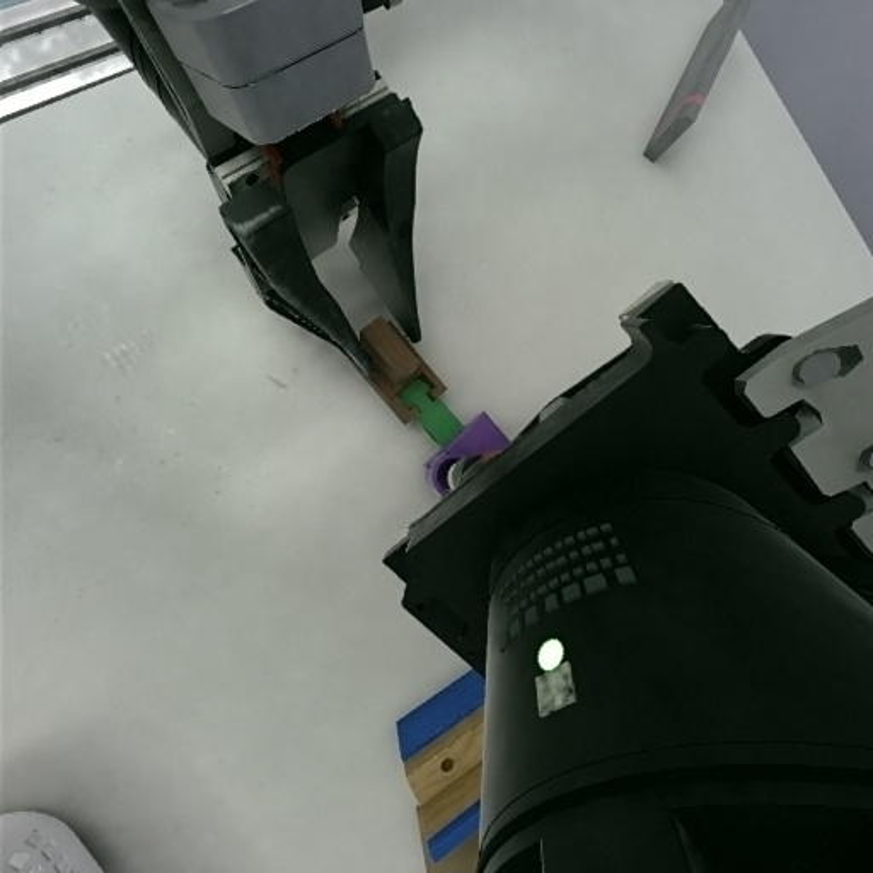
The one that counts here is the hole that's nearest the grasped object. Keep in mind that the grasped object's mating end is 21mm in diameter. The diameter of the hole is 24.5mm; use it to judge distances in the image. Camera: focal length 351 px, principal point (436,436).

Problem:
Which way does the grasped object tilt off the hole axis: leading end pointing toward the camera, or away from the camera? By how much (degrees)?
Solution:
Can't tell exactly from this view: somewhere between 30° toward and 19° away. I'd look again from closer, or from another side.
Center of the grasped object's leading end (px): (462,478)
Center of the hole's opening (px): (455,475)
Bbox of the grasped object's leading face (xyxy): [447, 462, 477, 494]
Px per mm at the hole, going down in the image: 1.4
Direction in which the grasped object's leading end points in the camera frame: [-0.30, 0.11, 0.95]

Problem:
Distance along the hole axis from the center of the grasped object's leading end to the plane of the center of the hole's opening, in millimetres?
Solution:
Can't tell exactly from this far: roughly 10 to 36 mm. A closer look would settle it.
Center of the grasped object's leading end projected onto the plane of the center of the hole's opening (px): (451,476)
